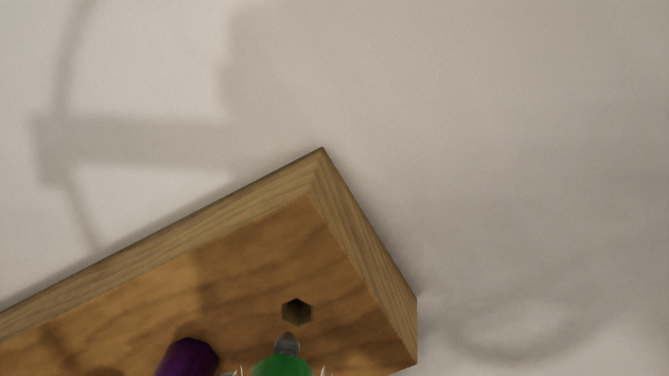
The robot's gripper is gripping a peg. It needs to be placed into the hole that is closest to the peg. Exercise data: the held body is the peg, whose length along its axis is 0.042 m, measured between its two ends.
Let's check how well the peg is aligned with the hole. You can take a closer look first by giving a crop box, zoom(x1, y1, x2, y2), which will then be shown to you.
zoom(210, 216, 370, 376)
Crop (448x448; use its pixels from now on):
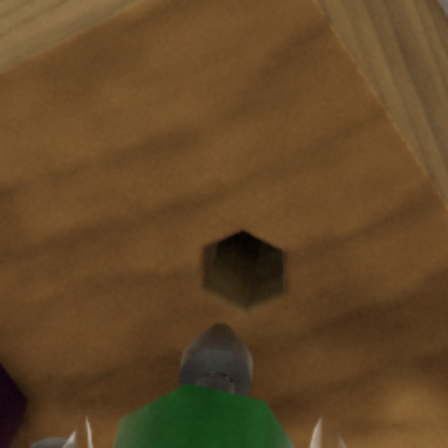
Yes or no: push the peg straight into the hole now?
No. Tilt the peg's tail end 3.9° to the left and 8.9° away from the viewer, pivoting on its leading end. Move the peg 2.9 mm away from the viewer. Then push it straight in.
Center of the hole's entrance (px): [243, 272]
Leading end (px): [220, 332]
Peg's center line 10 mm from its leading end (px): [210, 414]
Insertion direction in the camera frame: [0.10, -0.42, 0.90]
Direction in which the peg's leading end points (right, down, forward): [0.00, -0.30, 0.95]
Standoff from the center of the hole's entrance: 11.0 mm
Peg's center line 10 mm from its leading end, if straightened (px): [194, 431]
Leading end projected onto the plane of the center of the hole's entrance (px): [245, 238]
